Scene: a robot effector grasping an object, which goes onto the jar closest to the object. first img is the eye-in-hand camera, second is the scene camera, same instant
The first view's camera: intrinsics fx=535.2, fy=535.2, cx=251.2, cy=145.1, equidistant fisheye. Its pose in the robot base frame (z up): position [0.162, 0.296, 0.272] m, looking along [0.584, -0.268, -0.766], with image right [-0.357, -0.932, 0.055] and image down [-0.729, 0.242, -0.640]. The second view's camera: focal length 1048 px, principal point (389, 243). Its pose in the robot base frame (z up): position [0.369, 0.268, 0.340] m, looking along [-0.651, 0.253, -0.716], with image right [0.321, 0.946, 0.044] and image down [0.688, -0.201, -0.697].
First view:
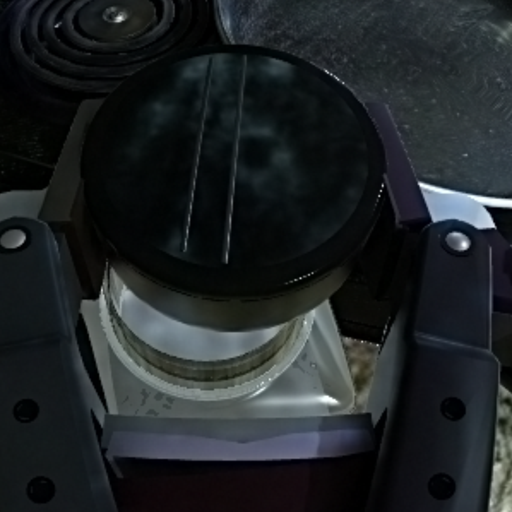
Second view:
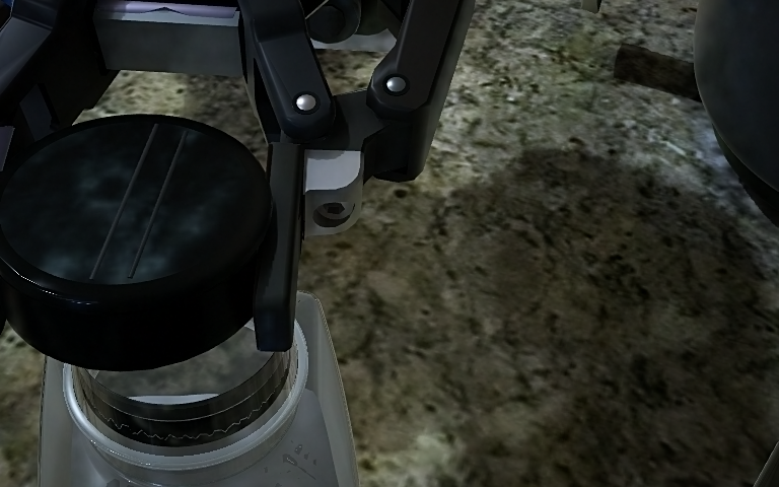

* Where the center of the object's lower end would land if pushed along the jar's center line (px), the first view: (230, 250)
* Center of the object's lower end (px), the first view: (232, 203)
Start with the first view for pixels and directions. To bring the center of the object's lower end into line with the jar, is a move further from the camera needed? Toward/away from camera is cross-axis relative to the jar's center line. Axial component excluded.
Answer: No
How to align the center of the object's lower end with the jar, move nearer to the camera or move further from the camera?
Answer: Nearer
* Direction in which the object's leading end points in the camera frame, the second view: [-0.05, 0.72, 0.69]
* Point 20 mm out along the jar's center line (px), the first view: (203, 219)
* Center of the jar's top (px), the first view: (205, 265)
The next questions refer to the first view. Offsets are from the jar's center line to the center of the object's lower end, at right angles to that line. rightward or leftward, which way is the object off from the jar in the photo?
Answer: rightward
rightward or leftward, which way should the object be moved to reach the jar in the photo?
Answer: leftward
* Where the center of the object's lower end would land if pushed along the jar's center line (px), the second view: (151, 331)
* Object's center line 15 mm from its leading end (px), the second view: (130, 213)
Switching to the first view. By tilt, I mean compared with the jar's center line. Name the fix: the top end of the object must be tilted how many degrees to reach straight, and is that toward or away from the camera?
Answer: 2 degrees away from the camera
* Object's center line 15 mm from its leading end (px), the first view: (234, 160)
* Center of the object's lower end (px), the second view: (139, 268)
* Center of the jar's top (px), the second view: (180, 318)
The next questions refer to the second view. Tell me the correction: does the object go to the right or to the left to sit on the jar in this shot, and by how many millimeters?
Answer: To the right, 6.6 millimeters
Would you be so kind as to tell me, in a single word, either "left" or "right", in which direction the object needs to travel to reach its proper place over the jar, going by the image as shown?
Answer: right
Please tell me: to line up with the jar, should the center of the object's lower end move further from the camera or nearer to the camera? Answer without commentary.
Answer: Further
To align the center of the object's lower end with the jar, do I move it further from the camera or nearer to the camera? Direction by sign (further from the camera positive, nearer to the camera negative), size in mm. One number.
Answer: +2.2
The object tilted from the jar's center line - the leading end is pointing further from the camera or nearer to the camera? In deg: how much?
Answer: Nearer, 2°
